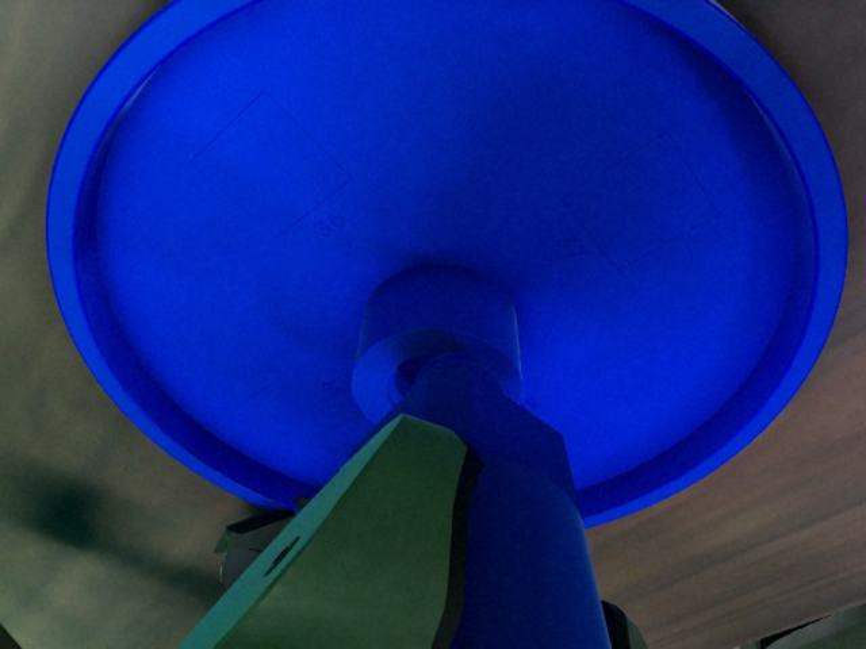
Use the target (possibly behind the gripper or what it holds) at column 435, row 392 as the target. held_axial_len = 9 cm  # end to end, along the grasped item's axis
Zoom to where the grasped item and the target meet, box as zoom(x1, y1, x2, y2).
zoom(190, 129, 710, 649)
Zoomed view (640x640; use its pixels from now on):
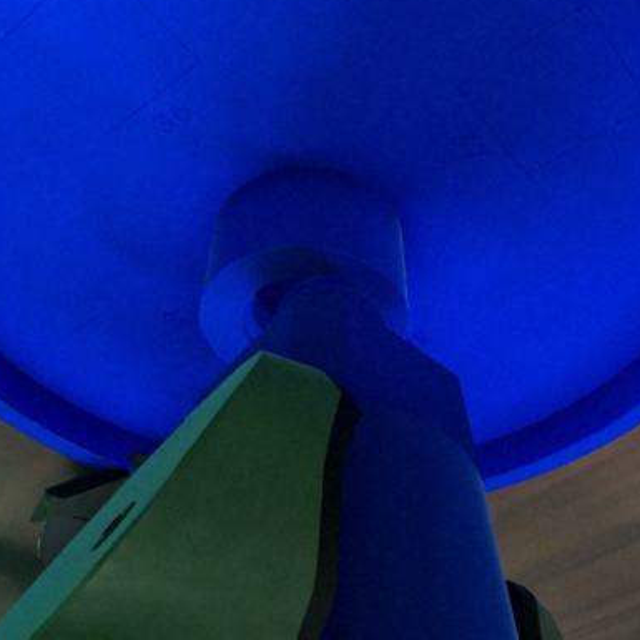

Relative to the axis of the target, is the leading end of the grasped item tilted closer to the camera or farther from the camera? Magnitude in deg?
farther, 11°

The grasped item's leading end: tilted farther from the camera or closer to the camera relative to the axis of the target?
farther

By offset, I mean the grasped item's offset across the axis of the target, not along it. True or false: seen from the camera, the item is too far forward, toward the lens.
True

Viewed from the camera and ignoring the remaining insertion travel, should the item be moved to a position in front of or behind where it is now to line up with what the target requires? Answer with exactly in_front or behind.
behind

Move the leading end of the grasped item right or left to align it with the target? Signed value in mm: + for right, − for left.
-5.4

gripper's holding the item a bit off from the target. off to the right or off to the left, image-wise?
to the right
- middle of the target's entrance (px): (302, 324)
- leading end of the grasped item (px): (329, 308)
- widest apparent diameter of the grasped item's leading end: 91 px
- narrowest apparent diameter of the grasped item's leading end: 74 px
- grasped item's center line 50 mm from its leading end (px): (332, 518)
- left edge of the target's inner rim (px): (240, 322)
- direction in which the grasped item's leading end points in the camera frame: [0.03, -0.51, 0.86]
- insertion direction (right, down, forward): [0.04, -0.66, 0.75]
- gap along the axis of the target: 5.2 mm
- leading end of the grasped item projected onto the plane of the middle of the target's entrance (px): (330, 289)
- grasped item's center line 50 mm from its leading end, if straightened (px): (326, 557)
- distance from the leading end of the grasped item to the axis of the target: 11.7 mm
